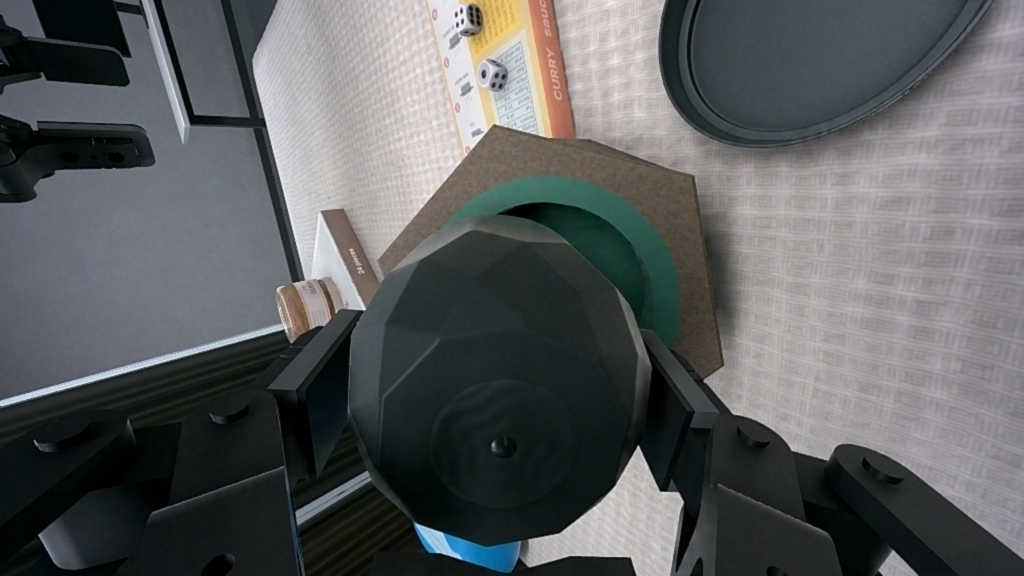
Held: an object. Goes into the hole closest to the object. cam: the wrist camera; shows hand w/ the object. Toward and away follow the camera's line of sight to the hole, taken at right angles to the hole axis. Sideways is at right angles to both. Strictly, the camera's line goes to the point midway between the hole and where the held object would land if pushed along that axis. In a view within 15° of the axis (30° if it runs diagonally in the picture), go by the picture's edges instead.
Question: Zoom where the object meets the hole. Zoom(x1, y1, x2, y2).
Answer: zoom(220, 116, 680, 576)
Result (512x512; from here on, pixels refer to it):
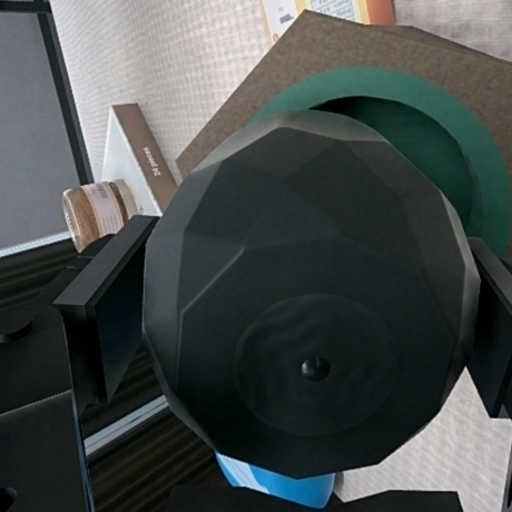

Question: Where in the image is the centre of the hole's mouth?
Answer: (359, 217)

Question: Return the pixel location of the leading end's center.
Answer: (307, 229)

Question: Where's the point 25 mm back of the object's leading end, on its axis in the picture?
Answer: (309, 262)

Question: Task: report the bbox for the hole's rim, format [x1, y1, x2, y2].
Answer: [246, 95, 483, 321]

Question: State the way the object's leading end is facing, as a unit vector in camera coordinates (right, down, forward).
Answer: [-0.06, -0.25, 0.97]

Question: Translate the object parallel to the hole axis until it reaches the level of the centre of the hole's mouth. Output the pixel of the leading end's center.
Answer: (314, 218)

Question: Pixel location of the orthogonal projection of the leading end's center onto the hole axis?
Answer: (355, 228)

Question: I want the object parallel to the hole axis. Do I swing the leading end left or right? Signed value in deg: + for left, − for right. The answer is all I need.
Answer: -12

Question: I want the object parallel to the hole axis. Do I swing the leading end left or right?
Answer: right

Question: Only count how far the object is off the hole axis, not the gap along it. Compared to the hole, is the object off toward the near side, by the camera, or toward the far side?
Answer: Toward the far side, 7.1 mm.

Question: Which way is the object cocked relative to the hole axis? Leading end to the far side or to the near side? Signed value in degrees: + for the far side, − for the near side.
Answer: 6

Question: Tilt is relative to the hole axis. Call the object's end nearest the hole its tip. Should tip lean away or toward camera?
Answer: toward
